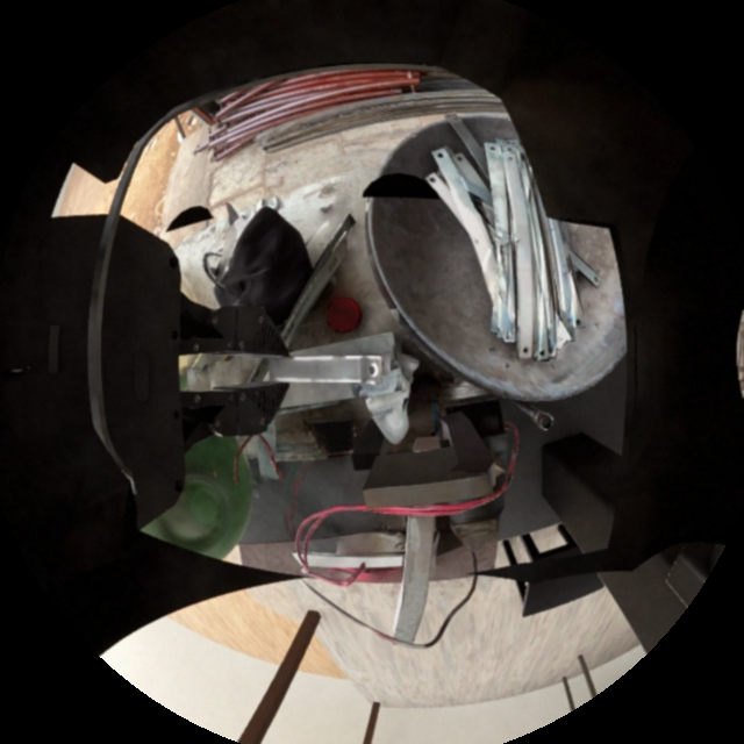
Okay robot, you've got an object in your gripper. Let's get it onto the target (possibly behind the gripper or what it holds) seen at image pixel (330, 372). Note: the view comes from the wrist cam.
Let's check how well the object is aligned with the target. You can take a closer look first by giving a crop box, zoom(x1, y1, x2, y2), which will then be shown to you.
zoom(190, 160, 490, 460)
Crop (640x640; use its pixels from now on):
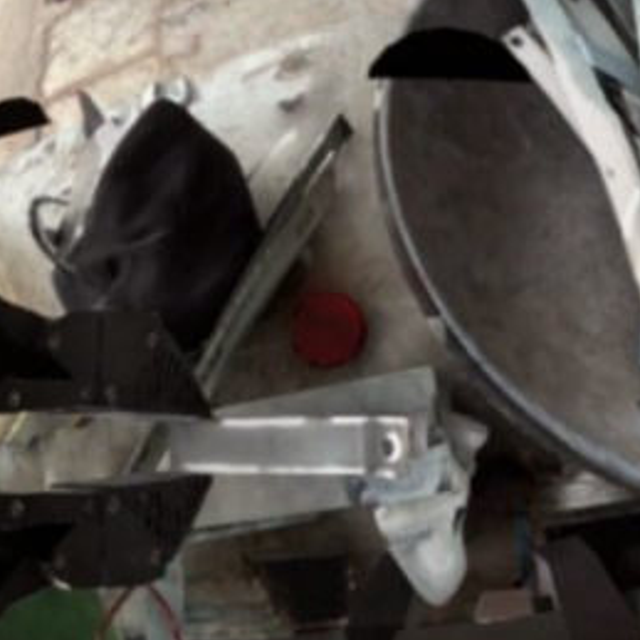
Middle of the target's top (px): (300, 453)
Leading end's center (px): (316, 435)
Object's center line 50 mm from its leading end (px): (294, 445)
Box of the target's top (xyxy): [169, 364, 454, 529]
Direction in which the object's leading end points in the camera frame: [0.03, -0.09, 1.00]
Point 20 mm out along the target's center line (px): (285, 457)
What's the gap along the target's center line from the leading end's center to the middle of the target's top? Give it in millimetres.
Can't tell exactly from this far: probably 4 to 31 mm. A closer look would help.
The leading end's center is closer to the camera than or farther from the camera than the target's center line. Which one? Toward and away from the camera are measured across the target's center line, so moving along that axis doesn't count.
Closer
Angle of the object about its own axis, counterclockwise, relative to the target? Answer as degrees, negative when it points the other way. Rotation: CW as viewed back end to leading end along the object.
-9
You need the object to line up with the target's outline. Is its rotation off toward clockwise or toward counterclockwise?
It's off toward clockwise.
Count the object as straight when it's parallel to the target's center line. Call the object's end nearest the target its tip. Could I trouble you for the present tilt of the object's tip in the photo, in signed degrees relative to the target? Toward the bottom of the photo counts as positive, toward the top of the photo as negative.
-2°
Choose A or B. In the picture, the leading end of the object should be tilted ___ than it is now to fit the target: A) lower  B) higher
A
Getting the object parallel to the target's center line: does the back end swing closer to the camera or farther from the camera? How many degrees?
Farther, 8 deg
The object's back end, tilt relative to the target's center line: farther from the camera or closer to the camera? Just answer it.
Closer
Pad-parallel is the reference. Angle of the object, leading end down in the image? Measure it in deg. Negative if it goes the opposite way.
-4
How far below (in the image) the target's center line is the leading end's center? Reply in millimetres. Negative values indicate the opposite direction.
-6
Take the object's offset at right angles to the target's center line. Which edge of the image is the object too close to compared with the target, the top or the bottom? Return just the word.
top
